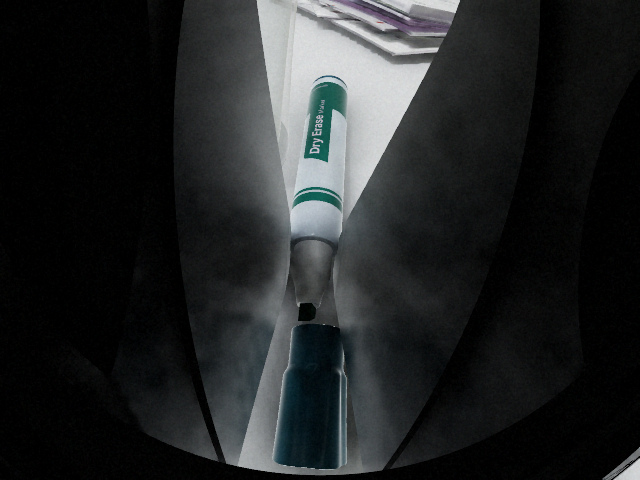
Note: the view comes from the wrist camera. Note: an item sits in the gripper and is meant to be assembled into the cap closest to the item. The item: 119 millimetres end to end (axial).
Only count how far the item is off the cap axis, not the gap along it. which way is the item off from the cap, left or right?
left
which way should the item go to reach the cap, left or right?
right
